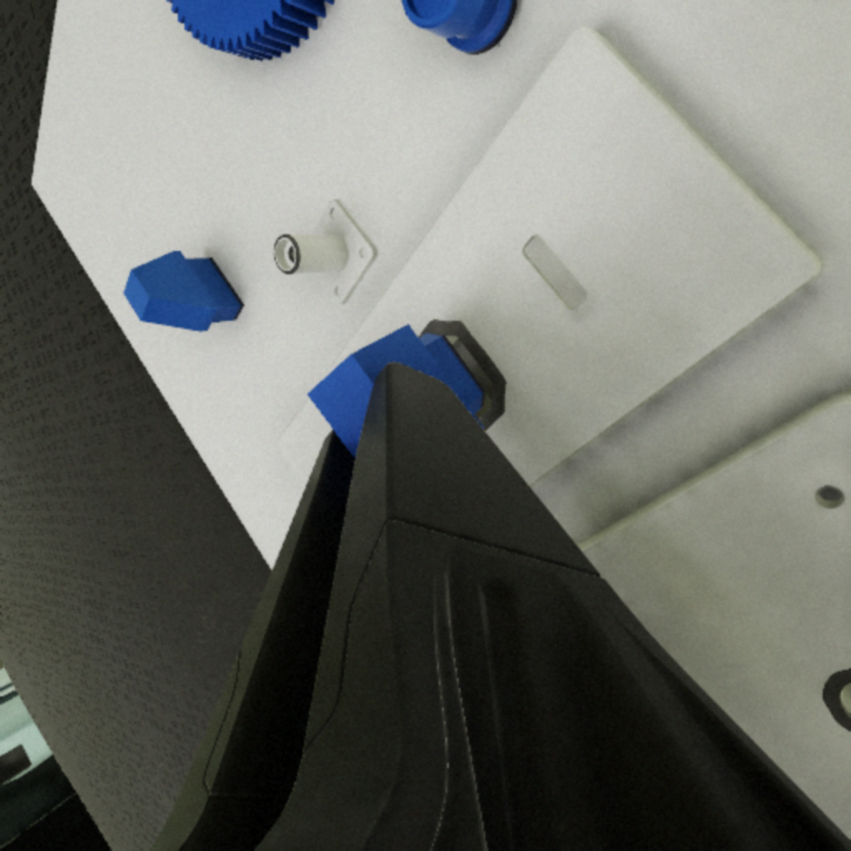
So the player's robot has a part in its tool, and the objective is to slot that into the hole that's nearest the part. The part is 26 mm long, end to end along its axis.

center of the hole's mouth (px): (459, 374)
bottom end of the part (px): (450, 373)
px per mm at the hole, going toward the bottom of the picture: 5.1
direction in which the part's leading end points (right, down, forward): [0.48, -0.40, 0.78]
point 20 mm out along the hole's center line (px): (394, 396)
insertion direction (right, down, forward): [0.60, -0.25, 0.76]
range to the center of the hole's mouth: 11.2 cm
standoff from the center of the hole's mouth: 7.5 mm
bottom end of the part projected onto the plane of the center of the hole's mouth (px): (471, 366)
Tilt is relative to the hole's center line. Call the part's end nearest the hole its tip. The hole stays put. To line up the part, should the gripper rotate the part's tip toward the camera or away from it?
Rotate the tip 4.3° toward the camera.
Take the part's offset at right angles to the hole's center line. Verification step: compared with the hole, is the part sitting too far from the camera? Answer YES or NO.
NO
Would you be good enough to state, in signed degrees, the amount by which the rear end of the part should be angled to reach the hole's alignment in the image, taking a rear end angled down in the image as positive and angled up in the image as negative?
-10.5°
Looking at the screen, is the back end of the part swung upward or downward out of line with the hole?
downward
